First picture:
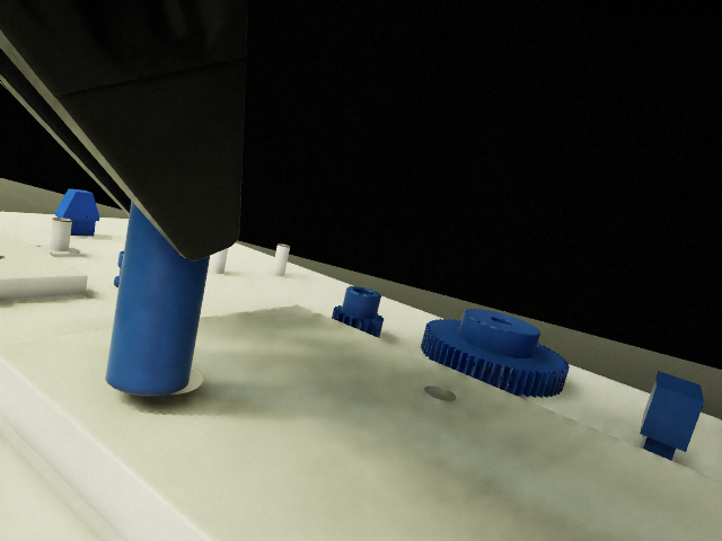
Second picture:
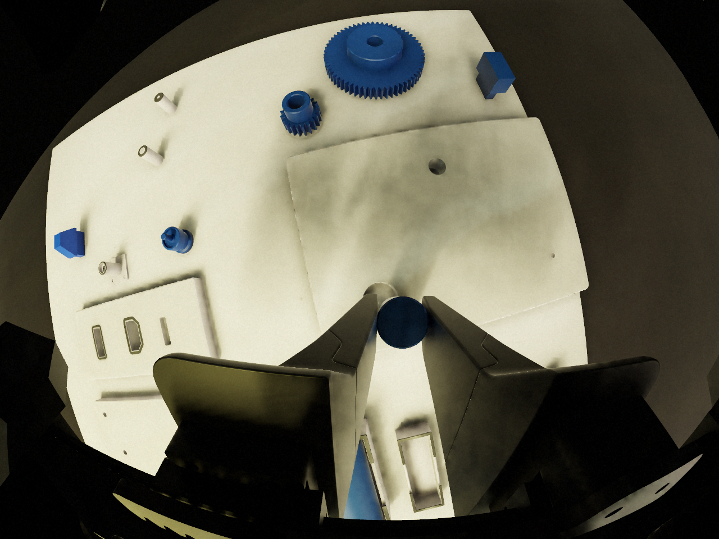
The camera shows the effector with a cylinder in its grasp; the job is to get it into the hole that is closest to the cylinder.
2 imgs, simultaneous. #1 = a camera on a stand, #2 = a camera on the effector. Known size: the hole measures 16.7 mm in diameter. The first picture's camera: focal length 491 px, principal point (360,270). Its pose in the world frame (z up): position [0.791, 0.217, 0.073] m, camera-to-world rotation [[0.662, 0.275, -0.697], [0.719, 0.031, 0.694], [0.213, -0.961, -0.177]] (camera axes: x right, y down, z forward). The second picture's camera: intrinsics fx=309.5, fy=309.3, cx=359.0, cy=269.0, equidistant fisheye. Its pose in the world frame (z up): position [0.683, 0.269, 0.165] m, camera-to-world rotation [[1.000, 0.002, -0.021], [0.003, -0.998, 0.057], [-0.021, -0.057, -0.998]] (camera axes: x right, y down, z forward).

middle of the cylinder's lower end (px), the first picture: (148,381)
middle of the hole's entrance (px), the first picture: (163,376)
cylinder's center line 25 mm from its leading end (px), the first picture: (166,264)
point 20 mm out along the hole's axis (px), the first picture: (176,293)
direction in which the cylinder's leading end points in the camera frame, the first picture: [-0.20, 0.97, 0.12]
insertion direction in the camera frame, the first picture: [-0.21, 0.96, 0.18]
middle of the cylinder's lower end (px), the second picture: (395,314)
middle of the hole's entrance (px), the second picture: (380,300)
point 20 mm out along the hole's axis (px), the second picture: (383,302)
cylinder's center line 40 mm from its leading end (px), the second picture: (401,320)
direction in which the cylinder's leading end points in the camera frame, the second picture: [0.07, 0.09, 0.99]
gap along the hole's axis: 3.0 mm
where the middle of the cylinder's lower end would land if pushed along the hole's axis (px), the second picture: (395,313)
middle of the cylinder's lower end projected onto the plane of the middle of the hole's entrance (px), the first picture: (146,394)
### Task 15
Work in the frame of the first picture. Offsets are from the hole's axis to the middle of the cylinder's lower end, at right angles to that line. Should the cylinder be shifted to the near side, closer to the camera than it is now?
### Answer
No
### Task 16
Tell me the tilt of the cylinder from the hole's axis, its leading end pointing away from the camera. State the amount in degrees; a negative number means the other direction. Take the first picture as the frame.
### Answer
-4
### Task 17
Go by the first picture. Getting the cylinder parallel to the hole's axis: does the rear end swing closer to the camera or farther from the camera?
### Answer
closer
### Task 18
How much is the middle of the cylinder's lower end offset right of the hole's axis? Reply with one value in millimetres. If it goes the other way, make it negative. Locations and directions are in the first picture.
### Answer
-3.0
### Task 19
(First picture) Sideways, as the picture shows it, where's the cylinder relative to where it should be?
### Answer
Too far left
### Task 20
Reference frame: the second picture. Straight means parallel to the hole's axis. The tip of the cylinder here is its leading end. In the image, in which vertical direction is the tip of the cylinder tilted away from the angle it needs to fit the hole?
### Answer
Down
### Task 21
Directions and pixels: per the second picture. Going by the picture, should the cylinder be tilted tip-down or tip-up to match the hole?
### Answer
tip-up
